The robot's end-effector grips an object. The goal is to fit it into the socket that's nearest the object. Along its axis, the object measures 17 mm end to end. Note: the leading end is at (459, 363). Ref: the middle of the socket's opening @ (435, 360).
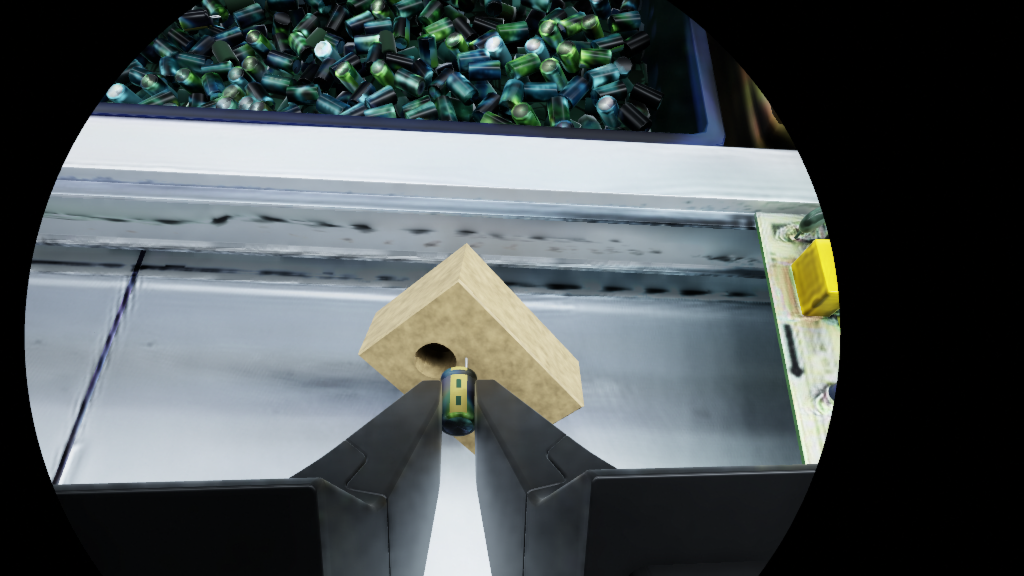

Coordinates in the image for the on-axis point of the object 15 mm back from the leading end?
(458, 416)
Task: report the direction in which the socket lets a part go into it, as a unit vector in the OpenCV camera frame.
[0.02, -0.50, 0.87]
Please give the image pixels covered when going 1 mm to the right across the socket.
4.3
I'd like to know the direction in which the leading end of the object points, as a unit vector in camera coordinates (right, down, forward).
[-0.06, -0.66, 0.75]
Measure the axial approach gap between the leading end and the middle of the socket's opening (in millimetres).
0 mm
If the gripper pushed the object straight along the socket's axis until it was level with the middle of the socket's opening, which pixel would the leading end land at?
(459, 362)
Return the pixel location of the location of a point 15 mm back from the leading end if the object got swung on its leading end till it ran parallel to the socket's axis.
(451, 407)
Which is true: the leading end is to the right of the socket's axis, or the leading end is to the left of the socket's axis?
Right
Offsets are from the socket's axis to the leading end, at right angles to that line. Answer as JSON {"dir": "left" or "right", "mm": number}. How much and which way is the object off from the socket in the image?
{"dir": "right", "mm": 6}
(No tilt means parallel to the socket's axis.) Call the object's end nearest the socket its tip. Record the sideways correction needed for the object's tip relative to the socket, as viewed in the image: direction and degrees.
Right, 7°
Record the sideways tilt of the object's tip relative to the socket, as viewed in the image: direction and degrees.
Left, 7°
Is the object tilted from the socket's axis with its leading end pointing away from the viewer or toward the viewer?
Toward
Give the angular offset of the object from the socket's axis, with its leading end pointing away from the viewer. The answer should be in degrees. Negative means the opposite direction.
-10
